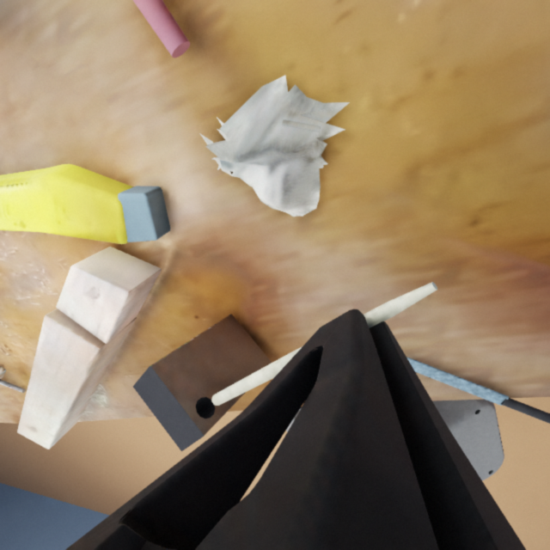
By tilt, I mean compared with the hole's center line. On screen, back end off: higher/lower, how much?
Lower, 6°
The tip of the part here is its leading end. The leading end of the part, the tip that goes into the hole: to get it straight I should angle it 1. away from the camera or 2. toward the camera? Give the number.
2
